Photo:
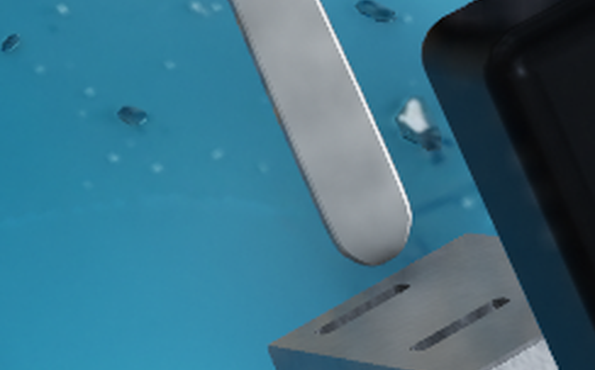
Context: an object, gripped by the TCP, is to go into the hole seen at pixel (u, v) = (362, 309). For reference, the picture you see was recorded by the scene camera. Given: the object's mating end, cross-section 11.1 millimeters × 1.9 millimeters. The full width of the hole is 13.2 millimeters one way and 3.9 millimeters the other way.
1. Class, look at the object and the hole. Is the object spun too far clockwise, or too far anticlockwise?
clockwise
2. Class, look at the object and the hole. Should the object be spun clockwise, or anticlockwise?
anticlockwise
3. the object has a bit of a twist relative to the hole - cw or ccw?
cw
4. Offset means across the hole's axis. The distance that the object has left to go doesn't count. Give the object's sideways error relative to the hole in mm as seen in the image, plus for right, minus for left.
+5.1 mm
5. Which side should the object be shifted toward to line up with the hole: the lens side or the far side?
the lens side
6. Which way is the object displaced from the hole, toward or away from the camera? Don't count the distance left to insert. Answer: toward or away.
away
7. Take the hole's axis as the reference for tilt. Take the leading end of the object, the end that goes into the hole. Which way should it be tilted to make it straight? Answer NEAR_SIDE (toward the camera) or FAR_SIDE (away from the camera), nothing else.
NEAR_SIDE
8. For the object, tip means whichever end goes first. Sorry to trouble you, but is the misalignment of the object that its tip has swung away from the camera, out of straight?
Yes
